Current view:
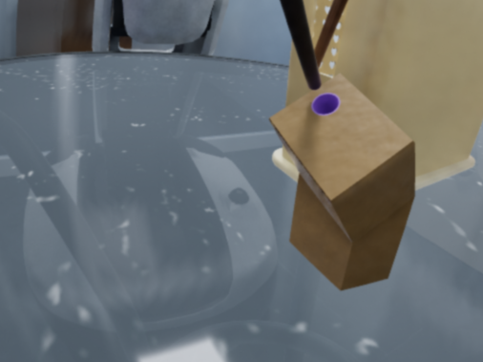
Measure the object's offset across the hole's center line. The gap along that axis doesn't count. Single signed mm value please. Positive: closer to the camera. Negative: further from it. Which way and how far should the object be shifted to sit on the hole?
4.7
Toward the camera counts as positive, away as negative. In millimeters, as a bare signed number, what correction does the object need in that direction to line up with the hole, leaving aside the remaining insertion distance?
4.7
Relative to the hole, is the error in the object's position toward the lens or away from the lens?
Away from the lens
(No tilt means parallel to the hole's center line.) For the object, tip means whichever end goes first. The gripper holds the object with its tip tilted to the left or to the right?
The tip is tilted to the left.
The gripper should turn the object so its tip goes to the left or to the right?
So the tip goes to the right.
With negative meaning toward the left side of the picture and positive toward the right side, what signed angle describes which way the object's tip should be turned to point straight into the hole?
+2°
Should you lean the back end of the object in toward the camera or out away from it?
away
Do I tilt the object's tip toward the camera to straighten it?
Yes.
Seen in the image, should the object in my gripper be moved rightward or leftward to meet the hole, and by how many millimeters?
Rightward, 1.1 mm
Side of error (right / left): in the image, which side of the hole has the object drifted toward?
Left
